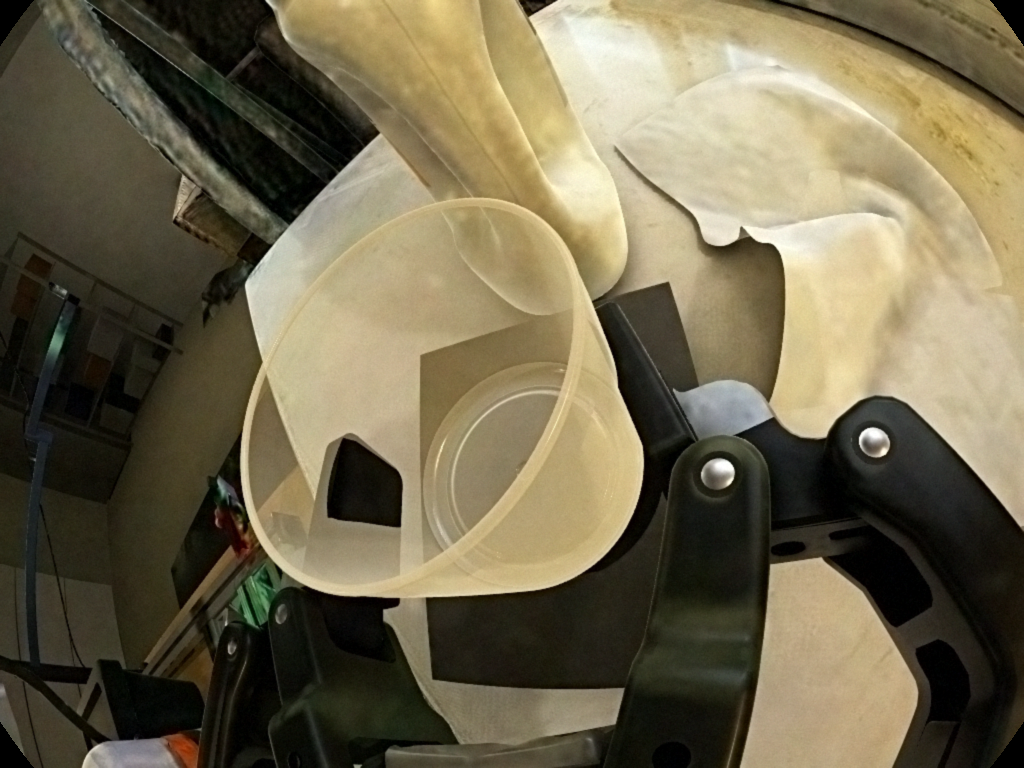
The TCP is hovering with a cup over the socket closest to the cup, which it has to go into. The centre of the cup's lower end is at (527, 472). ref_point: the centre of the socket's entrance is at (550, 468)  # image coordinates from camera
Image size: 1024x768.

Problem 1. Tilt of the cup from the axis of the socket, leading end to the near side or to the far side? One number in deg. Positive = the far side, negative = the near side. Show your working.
If it were straight, the cup would be seen about 24° from end-on
It's seen about 28° from end-on
Its tail end leans 28 - 24 = 4° to the far side, so its leading end points to the near side
Final answer: -4
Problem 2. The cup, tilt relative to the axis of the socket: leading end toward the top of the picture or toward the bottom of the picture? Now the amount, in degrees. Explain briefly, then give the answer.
Leading end at (527, 472)
50 mm back along its center line: (403, 388)
If it were straight, that would be at (403, 422)
The difference has a component of 30.8 px toward the top of the picture
At about 6.35 px/mm, that's 30.8 / 6.35 = 4.9 mm
Its tail end leans asin(4.9 / 50) = 6° that way, so its leading end points toward the bottom of the picture
Final answer: Down, 6°
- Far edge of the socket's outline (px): (464, 432)
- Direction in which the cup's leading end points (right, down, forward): [0.43, 0.43, 0.79]
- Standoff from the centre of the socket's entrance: 15.6 mm
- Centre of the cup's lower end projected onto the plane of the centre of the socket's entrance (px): (548, 480)
